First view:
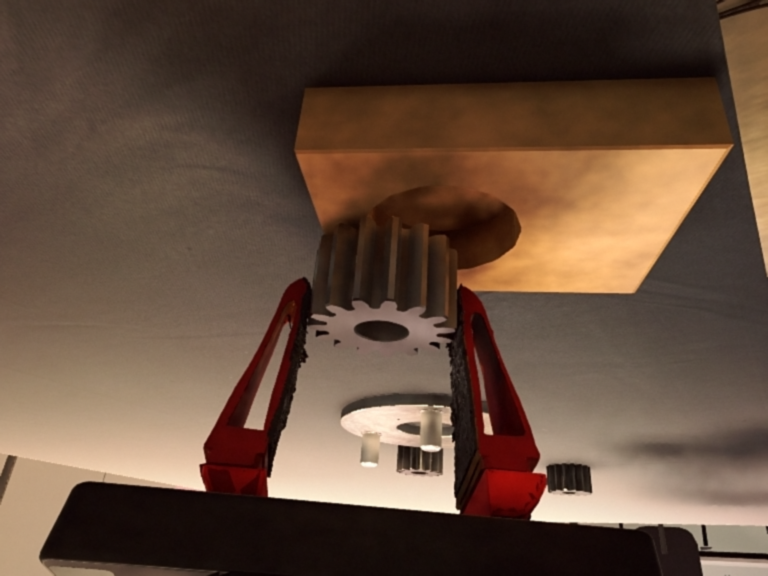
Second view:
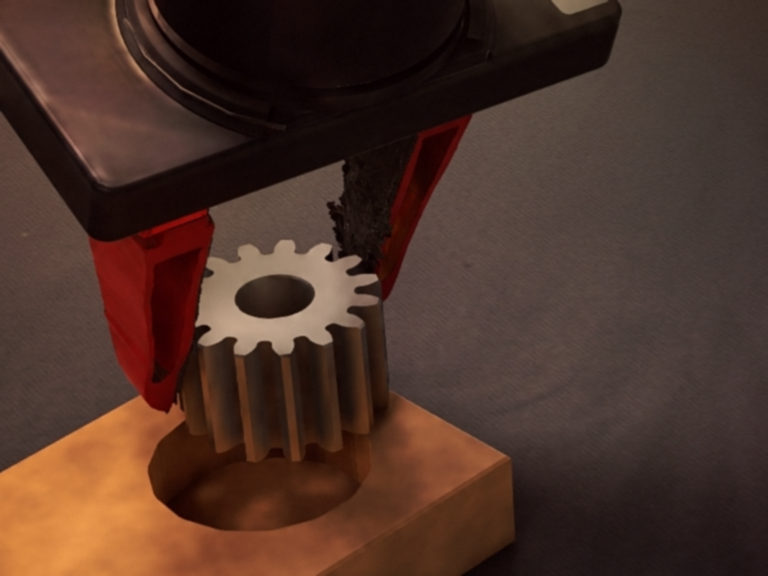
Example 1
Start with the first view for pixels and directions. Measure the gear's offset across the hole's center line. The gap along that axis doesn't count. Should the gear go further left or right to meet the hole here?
right

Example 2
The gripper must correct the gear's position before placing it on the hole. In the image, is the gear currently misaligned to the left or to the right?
To the left

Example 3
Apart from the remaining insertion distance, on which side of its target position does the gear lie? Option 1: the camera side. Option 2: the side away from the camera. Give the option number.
2

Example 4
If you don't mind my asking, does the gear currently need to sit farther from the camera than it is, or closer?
closer

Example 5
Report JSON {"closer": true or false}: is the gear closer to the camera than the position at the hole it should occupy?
{"closer": false}
